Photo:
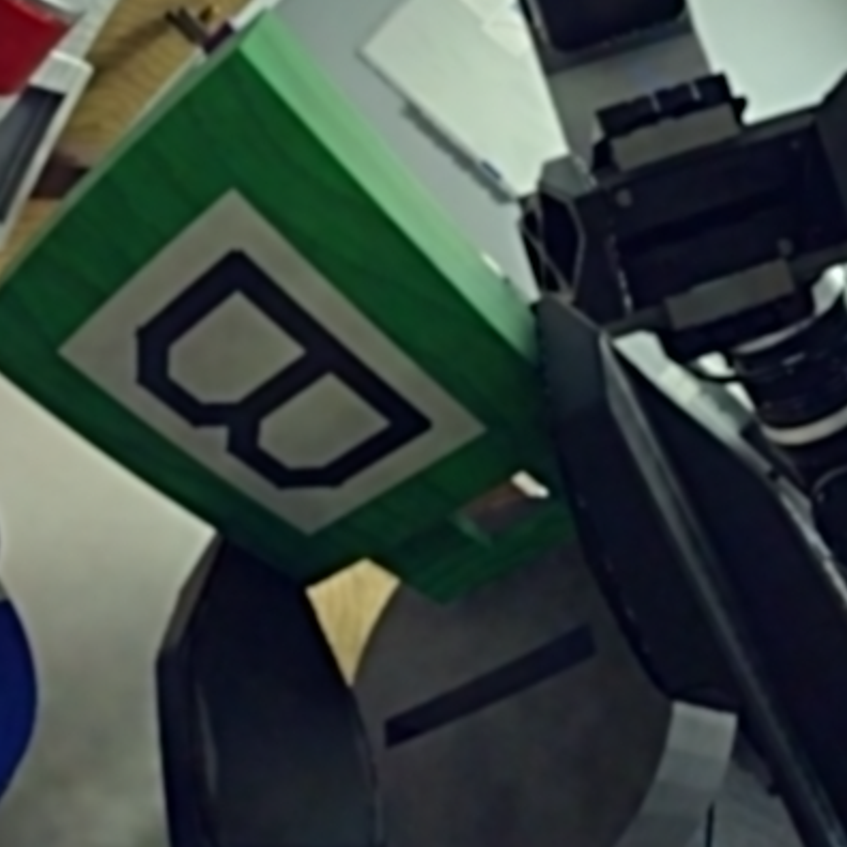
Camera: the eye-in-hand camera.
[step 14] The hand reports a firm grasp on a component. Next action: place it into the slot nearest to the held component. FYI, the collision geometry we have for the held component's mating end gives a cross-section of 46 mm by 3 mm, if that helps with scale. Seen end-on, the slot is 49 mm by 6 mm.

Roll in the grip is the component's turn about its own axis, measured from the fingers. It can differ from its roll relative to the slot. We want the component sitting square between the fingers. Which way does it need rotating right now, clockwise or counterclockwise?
It needs rotating counterclockwise, by 2°.
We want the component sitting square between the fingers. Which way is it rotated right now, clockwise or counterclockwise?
Right now it's rotated clockwise, by 2°.
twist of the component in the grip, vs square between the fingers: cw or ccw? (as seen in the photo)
cw
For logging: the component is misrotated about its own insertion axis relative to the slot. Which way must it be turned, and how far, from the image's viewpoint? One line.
clockwise 2 degrees
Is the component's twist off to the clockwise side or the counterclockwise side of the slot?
counterclockwise
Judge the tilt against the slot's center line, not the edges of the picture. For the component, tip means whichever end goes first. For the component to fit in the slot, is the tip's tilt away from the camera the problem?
Yes
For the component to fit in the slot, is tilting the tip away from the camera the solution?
No
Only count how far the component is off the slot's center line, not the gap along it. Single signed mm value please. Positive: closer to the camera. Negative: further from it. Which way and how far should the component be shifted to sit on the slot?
-7
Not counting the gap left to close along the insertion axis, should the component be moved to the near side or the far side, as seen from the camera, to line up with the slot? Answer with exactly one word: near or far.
far
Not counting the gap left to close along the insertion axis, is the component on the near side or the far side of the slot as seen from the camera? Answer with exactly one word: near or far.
near
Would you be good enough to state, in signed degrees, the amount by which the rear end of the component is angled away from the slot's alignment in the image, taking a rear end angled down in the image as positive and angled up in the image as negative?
-4°
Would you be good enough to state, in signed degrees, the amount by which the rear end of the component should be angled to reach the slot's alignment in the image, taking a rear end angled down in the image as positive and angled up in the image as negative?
+4°
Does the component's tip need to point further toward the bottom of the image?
No
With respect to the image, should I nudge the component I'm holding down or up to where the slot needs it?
down
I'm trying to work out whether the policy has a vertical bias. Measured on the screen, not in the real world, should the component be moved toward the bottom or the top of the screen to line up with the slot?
Bottom
